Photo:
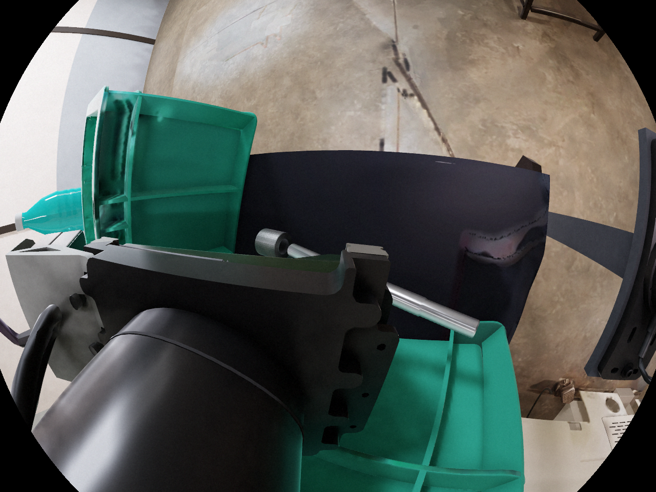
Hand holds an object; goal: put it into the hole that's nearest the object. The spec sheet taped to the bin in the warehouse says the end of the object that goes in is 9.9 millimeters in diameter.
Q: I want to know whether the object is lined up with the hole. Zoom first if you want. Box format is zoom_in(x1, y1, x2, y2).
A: zoom_in(230, 190, 330, 290)
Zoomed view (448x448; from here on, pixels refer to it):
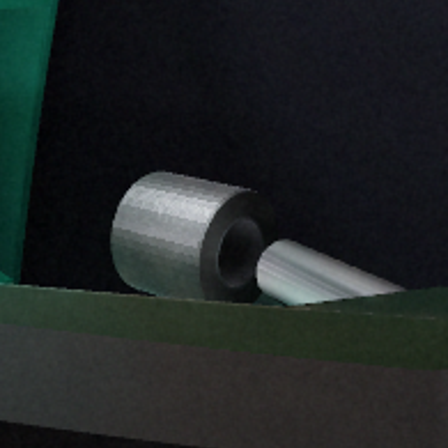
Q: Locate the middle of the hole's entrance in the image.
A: (240, 253)
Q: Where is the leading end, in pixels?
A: (276, 266)
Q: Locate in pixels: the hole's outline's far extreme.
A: (260, 258)
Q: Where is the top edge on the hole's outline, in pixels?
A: (249, 219)
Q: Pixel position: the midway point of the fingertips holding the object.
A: (428, 349)
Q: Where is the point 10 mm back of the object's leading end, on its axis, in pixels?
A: (314, 284)
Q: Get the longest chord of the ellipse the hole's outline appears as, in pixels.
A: 69
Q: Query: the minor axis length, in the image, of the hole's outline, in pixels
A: 42
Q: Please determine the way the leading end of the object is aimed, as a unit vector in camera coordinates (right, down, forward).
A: [-0.72, -0.27, 0.63]
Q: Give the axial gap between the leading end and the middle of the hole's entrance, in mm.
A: 6.8
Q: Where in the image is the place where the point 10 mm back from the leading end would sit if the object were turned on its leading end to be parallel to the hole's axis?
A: (324, 278)
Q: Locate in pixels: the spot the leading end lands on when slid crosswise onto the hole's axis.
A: (272, 261)
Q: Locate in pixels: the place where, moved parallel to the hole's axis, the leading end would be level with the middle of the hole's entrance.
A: (245, 258)
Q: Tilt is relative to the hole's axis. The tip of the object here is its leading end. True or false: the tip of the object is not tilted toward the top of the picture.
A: False
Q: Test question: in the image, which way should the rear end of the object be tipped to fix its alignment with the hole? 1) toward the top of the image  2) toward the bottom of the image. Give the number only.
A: 1
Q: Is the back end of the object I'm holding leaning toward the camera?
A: Yes.
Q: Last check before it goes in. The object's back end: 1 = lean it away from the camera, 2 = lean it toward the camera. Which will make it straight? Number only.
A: 1
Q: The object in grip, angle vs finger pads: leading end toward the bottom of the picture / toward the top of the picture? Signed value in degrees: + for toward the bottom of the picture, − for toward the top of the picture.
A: +1
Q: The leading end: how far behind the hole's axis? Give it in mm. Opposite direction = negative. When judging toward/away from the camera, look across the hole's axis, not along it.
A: +1.6
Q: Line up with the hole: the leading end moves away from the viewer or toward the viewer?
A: Toward
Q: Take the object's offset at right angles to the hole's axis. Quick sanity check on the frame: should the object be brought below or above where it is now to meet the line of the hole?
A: Above
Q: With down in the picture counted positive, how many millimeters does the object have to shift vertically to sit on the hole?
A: -0.7 mm
